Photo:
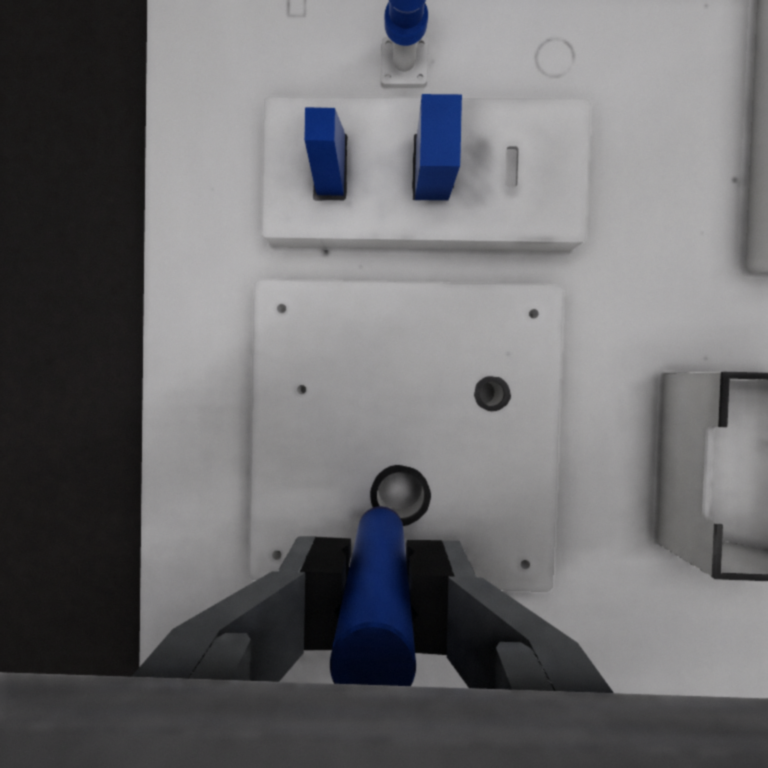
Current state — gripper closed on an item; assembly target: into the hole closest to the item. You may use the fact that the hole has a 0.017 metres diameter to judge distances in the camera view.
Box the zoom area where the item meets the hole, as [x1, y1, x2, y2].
[250, 410, 510, 670]
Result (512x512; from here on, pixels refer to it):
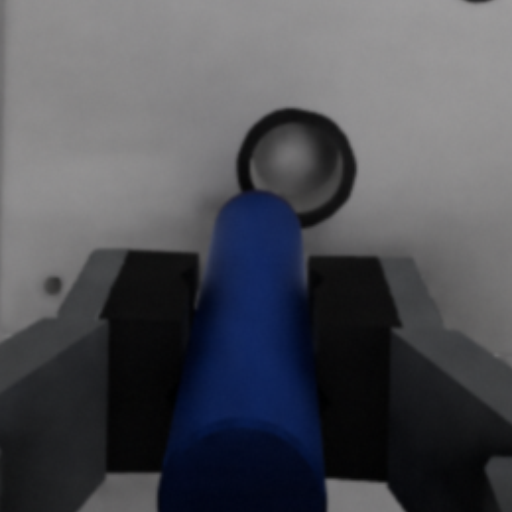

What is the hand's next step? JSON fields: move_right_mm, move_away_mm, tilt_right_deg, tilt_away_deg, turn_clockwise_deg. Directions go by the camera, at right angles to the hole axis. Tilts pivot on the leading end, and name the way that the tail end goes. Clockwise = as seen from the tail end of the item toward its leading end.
{"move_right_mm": 7.3, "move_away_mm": -11.1, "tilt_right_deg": 0, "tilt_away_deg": 1, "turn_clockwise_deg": 0}
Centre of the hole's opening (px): (296, 168)
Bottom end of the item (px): (257, 232)
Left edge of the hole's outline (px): (249, 168)
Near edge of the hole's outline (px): (296, 122)
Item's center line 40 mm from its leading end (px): (248, 415)
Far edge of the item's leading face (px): (257, 276)
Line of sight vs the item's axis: 26.9°
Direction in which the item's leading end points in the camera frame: [0.01, 0.00, 1.00]
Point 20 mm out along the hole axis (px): (301, 223)
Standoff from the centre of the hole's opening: 1.5 mm
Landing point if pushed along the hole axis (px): (257, 228)
